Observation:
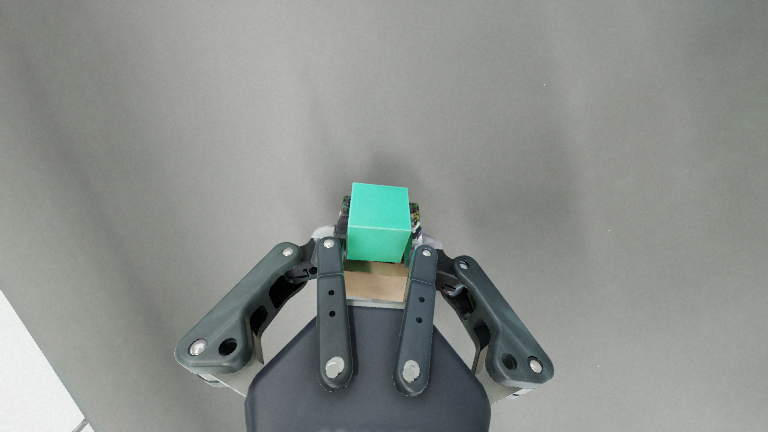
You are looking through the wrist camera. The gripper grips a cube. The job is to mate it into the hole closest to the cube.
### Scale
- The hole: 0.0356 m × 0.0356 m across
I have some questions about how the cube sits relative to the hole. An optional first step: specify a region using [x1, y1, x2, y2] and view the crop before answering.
[280, 180, 410, 310]
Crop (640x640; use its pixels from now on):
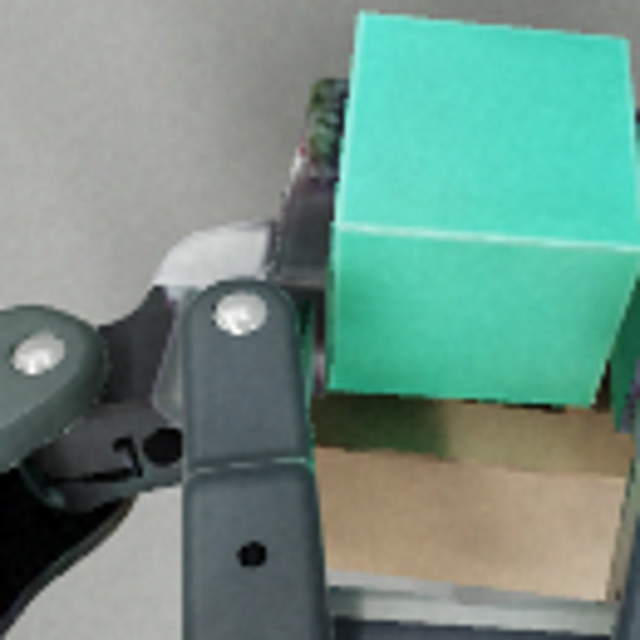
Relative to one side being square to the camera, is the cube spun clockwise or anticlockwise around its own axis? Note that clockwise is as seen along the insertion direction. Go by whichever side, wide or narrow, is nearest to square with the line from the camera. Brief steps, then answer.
Across its leading end, its midline runs from [339, 281] to [586, 300]
Square to the camera, that would run from [341, 269] to [586, 312]
So it's rolled about 7° anticlockwise
Answer: Anticlockwise
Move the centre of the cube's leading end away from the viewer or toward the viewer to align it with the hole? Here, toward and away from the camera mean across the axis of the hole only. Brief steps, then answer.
Leading end at [464, 291], hole at [462, 299]
Gap along the axis ≈ 4.3 mm
Pushed straight in, it lands at [460, 311]
Its miss has a component of 11.2 px toward the viewer
Scale that way ≈ 5.24 px/mm
Offset = 11.2 / 5.24 = 2.1 mm
Answer: Away
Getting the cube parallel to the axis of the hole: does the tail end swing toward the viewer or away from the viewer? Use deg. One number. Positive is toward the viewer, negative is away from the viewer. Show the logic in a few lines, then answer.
Leading end at [464, 291]
30 mm back along its center line: [489, 150]
If it were straight, that would be at [491, 130]
The difference has a component of 18.5 px toward the viewer
At about 5.3 px/mm, that's 18.5 / 5.3 = 3.5 mm
Its tail end leans asin(3.5 / 30) = 7° that way, so its leading end points away from the viewer
Answer: -7
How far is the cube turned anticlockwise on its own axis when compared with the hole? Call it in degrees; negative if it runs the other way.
4
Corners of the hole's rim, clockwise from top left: [356, 198], [584, 229], [583, 415], [318, 383]
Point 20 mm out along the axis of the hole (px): [478, 201]
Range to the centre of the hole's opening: 17.7 cm
